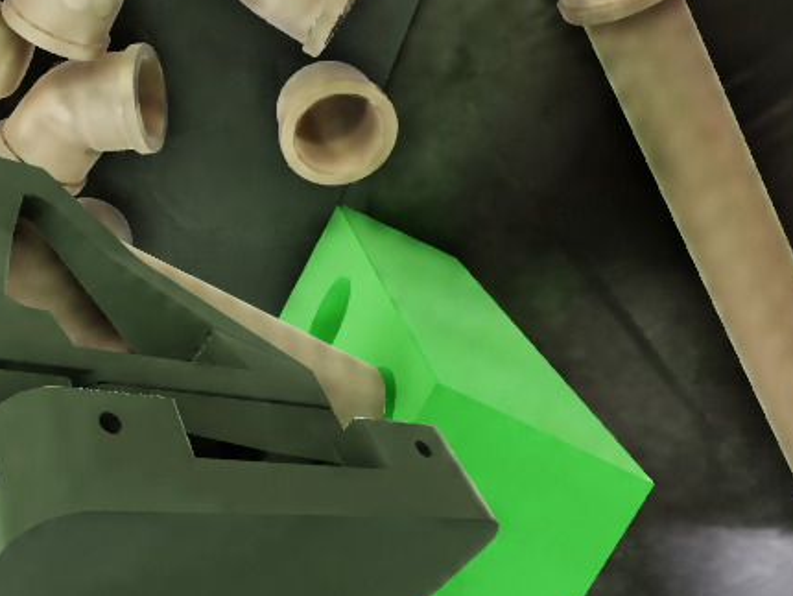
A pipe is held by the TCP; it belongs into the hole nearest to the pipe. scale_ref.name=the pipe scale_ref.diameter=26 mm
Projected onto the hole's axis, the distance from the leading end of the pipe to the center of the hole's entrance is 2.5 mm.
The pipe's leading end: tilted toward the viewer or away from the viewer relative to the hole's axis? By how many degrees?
9° away
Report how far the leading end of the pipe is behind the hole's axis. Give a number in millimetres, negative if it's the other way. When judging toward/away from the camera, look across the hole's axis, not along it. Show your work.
Leading end at [350, 421], hole at [362, 429]
Gap along the axis ≈ 2.5 mm
Pushed straight in, it lands at [360, 425]
Its miss has a component of 2.6 px away from the viewer
Scale that way ≈ 1.63 px/mm
Offset = 2.6 / 1.63 = 1.6 mm
Final answer: 1.6
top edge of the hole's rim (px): [385, 366]
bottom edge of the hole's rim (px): [338, 494]
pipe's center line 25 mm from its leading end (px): [255, 375]
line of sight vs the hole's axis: 70°
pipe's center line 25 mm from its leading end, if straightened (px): [250, 374]
